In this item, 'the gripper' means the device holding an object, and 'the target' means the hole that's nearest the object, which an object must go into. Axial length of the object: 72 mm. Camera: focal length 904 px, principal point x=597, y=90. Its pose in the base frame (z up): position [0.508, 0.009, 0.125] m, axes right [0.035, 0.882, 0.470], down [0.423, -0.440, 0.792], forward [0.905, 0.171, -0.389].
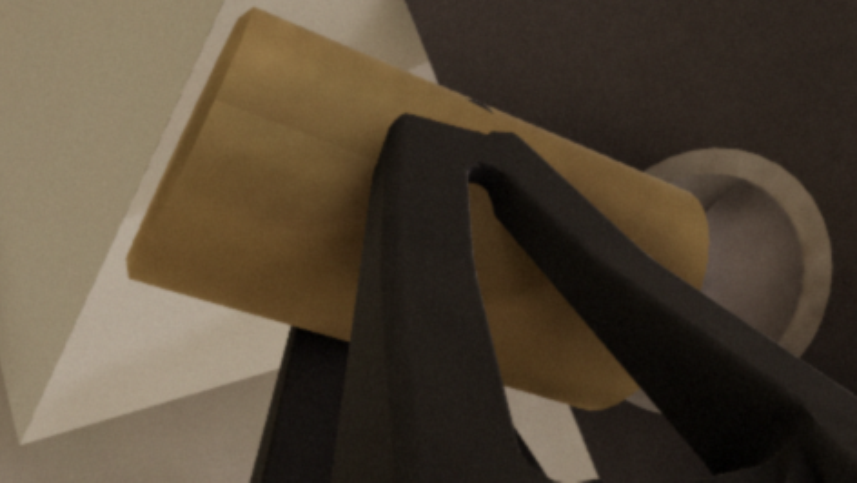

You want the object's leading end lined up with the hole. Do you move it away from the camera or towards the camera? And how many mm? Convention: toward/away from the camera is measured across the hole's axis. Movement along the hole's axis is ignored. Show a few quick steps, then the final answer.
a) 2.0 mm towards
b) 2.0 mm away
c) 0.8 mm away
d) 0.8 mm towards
Leading end at x=633, y=299, hole at x=691, y=282
Gap along the axis ≈ 18.6 mm
Pushed straight in, it lands at x=688, y=287
Its miss has a component of 3.9 px away from the camera
Scale that way ≈ 4.9 px/mm
Offset = 3.9 / 4.9 = 0.8 mm
Answer: d

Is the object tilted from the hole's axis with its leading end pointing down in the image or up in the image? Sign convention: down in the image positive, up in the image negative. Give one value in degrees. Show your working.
Leading end at x=633, y=299
50 mm back along its center line: x=339, y=193
If it were straight, that would be at x=406, y=350
The difference has a component of 179.5 px up in the image
At about 7.85 px/mm, that's 179.5 / 7.85 = 22.9 mm
Its tail end leans asin(22.9 / 50) = 27° that way, so its leading end points down in the image
Answer: 27

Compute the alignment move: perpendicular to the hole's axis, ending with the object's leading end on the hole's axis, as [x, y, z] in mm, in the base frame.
[-0.6, 0.8, -0.5]

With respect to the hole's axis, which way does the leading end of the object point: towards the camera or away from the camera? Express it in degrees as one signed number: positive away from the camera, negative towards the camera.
-24
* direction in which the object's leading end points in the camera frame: [0.84, 0.39, 0.38]
